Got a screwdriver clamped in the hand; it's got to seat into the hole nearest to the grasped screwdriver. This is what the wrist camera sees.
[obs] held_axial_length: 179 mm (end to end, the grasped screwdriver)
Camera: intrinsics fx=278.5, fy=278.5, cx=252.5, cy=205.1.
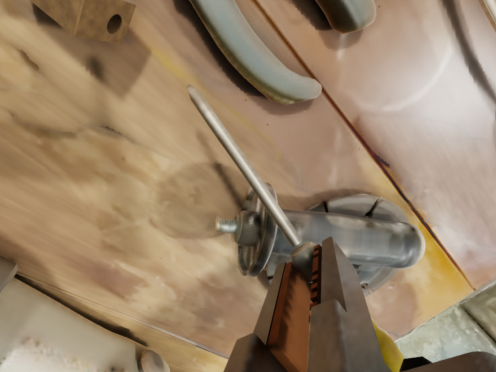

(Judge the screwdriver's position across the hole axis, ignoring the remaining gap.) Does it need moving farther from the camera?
No.
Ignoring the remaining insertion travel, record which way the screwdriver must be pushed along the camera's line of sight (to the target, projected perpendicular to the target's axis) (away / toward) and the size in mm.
Toward, 2.1 mm
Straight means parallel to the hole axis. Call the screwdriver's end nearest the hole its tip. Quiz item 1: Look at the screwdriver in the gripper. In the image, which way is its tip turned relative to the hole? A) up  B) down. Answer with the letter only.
A
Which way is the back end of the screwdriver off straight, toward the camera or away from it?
Toward the camera, by 4°.
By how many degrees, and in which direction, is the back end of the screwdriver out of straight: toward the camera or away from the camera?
4°, toward the camera
